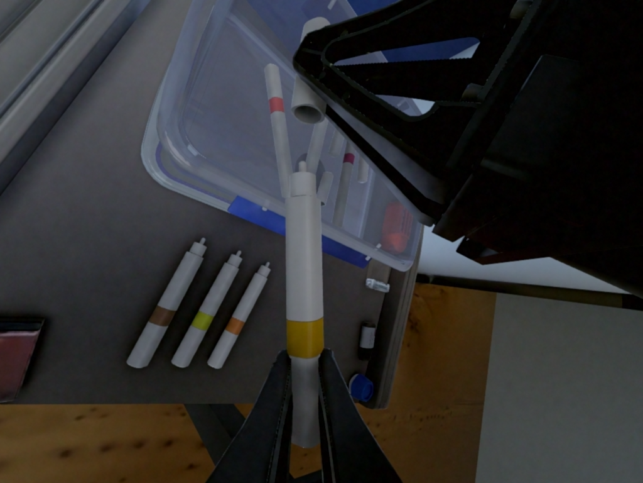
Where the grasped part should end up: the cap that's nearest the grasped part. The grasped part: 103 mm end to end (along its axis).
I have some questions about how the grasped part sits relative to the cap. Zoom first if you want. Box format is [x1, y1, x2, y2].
[180, 70, 390, 280]
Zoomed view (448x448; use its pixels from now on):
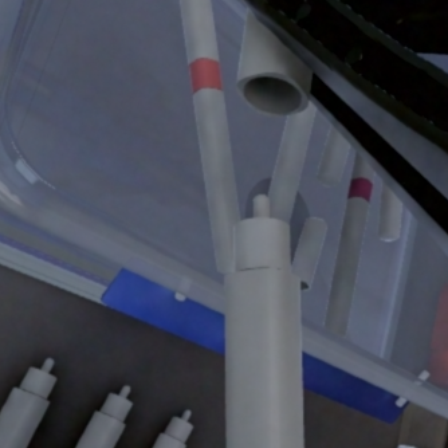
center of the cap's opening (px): [272, 95]
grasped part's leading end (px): [261, 194]
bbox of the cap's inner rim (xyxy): [243, 76, 301, 113]
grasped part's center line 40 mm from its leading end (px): [264, 412]
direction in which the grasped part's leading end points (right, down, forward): [-0.02, -1.00, 0.08]

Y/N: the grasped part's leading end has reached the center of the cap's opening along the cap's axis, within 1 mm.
no
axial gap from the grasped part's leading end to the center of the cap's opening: 19 mm
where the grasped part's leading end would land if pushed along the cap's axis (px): [274, 98]
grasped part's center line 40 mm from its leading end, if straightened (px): [231, 410]

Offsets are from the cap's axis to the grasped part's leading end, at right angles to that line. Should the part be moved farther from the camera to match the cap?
No

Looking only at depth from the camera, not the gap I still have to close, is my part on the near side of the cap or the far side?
It's on the far side.

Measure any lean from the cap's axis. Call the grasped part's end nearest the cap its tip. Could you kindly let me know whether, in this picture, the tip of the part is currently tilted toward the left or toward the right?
The tip is tilted toward the left.
